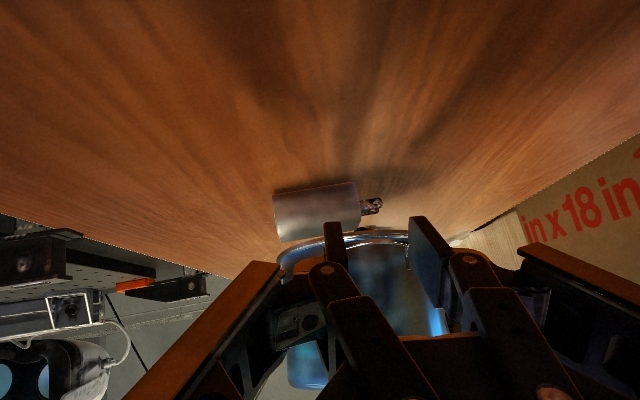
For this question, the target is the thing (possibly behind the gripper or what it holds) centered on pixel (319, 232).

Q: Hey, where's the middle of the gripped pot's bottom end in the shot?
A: (357, 253)

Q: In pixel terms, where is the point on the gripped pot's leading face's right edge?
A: (441, 245)

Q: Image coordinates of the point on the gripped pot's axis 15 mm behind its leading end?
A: (360, 279)

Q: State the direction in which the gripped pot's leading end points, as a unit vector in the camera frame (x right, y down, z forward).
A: [-0.08, -0.93, 0.37]

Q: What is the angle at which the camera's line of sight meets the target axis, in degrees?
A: 78.7

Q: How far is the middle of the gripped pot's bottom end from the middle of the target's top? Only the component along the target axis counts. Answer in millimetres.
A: 15 mm

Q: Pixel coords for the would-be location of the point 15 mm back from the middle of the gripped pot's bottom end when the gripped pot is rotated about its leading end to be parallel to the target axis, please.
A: (363, 279)

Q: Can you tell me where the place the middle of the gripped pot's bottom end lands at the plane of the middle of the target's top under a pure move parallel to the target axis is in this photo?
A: (352, 229)

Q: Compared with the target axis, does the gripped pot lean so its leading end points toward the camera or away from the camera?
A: Away

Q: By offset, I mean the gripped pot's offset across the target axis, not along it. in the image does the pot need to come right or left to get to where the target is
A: left

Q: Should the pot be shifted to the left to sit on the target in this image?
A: Yes

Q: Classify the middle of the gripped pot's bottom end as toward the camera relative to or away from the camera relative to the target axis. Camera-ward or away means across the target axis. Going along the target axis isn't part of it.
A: Away

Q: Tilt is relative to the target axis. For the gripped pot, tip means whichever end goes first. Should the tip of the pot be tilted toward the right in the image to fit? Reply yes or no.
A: no

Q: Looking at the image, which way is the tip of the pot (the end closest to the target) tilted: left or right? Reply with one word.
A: right
